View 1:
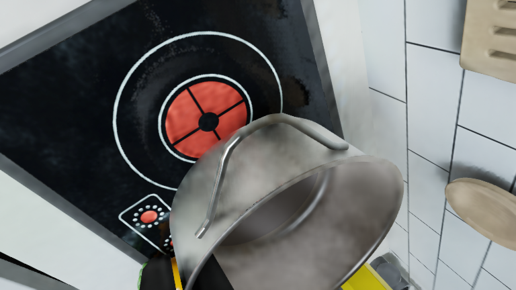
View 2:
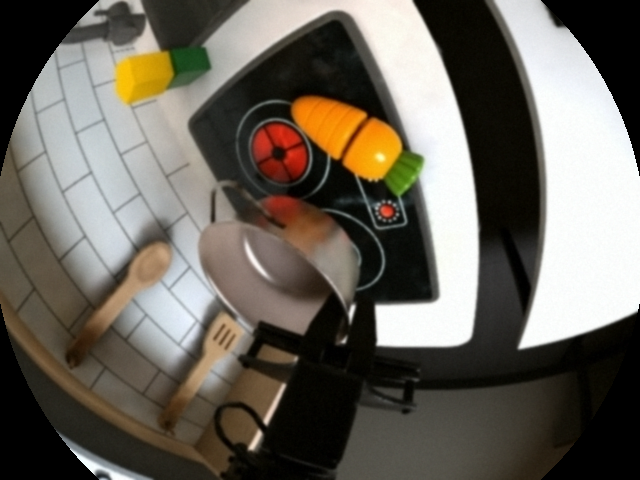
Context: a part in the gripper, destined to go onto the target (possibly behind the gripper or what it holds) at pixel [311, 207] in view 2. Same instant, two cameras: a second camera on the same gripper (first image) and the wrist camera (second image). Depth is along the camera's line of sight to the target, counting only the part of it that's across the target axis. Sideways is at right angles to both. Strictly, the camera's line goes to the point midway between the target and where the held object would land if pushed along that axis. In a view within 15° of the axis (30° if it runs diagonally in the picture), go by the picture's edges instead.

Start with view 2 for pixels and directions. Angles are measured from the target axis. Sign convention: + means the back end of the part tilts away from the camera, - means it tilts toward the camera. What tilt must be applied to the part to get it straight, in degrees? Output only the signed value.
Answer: +2
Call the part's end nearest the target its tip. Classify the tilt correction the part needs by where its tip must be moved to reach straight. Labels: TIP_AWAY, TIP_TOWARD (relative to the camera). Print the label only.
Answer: TIP_TOWARD
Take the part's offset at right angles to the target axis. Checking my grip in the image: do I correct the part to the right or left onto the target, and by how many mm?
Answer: Left, 13.7 mm
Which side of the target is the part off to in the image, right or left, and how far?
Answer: Right, 13.7 mm
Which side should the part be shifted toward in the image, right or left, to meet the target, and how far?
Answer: Left, 13.7 mm
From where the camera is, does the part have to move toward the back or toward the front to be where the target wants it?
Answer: front
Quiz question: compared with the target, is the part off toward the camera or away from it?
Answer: Away from it
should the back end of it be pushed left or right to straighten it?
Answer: right
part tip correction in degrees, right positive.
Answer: -3
